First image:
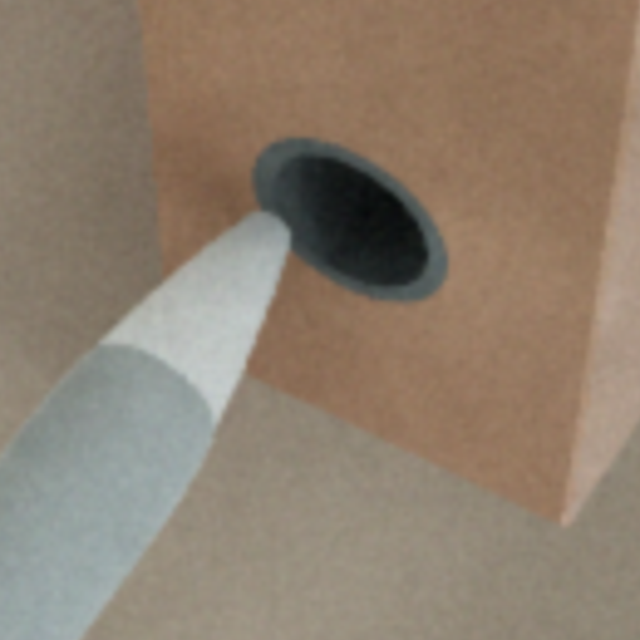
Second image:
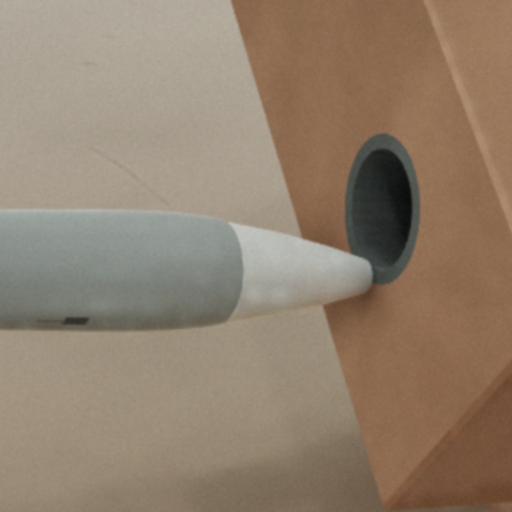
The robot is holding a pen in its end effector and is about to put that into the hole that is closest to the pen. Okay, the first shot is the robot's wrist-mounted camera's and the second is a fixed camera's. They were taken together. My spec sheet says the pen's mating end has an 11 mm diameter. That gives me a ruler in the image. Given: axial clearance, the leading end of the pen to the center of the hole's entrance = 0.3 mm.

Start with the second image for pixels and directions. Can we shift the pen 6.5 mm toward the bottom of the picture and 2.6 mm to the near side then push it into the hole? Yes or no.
No. That move goes the wrong way. Move the pen 6.5 mm toward the top of the picture and 2.6 mm to the near side. Then guide it straight in.
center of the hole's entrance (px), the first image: [348, 222]
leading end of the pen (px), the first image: [270, 226]
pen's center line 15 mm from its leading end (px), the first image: [155, 388]
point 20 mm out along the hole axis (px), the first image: [182, 443]
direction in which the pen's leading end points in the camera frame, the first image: [0.56, -0.74, 0.37]
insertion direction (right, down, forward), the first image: [0.58, -0.73, 0.35]
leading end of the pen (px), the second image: [365, 275]
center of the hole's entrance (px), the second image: [381, 208]
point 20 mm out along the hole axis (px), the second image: [189, 205]
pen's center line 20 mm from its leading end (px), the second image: [176, 272]
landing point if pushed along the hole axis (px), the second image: [367, 275]
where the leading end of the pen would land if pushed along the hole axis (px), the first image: [272, 224]
